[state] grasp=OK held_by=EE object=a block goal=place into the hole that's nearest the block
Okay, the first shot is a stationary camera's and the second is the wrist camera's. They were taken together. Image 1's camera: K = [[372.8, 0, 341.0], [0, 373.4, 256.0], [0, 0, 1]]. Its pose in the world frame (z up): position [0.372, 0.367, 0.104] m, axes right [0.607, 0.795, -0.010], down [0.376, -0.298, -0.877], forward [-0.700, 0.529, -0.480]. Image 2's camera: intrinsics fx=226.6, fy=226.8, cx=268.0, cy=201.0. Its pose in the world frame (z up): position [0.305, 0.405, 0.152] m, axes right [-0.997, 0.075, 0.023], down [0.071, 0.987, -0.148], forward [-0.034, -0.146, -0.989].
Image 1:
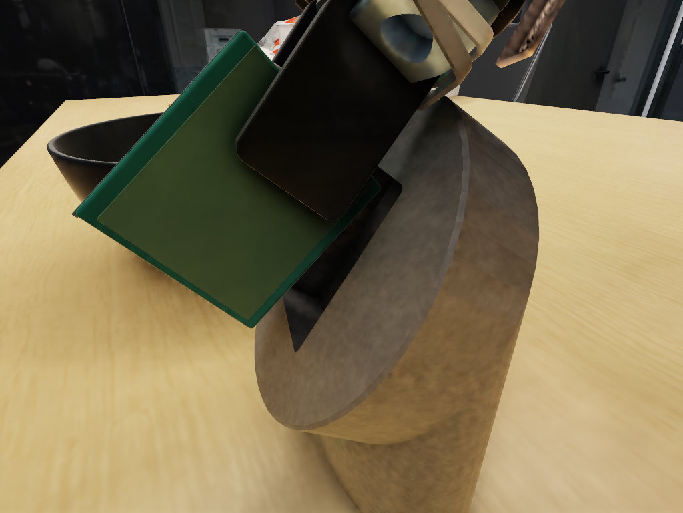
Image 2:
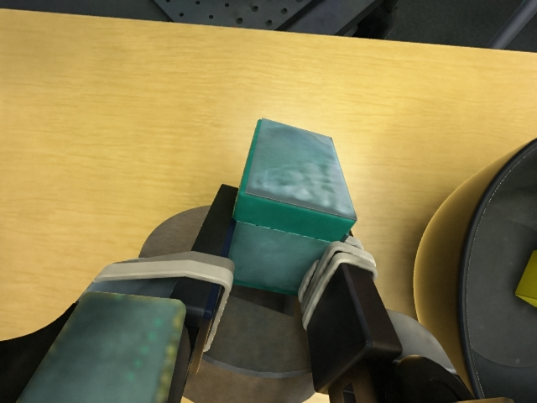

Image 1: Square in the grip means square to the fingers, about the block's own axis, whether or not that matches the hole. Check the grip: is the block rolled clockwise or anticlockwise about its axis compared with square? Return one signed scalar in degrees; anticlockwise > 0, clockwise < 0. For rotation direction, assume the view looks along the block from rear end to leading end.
0.8
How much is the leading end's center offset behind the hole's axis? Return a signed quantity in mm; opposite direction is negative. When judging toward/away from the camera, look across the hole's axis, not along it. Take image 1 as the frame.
1.0
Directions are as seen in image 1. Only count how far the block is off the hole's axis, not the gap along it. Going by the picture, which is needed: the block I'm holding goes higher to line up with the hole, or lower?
higher
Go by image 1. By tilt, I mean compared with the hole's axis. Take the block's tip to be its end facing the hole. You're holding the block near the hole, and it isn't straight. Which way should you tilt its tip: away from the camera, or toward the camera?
toward
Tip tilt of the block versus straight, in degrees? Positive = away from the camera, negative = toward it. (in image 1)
+3.8°
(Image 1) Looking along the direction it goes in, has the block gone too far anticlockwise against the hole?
Yes
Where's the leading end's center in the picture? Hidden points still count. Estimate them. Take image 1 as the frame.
(302, 240)
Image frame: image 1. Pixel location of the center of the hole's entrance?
(329, 245)
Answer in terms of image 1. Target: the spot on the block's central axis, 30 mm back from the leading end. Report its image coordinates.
(194, 146)
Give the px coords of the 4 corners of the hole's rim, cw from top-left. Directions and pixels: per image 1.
(358, 151), (405, 186), (295, 354), (279, 284)
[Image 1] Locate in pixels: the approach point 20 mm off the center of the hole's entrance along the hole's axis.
(251, 210)
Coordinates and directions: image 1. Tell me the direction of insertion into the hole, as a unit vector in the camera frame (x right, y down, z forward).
[0.82, 0.36, 0.44]
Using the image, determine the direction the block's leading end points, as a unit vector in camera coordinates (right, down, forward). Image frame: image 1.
[0.65, 0.59, 0.48]
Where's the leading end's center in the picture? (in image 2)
(265, 240)
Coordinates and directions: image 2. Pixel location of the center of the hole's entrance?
(258, 256)
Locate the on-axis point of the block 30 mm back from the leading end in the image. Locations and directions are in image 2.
(290, 178)
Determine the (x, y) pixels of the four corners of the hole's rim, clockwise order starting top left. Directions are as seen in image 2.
(237, 218), (298, 238), (293, 317), (197, 284)
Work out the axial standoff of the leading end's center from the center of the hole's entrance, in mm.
6.4 mm
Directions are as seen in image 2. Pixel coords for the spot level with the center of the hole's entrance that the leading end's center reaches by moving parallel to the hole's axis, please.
(260, 254)
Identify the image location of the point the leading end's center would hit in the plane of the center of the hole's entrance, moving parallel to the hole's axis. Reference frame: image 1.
(325, 250)
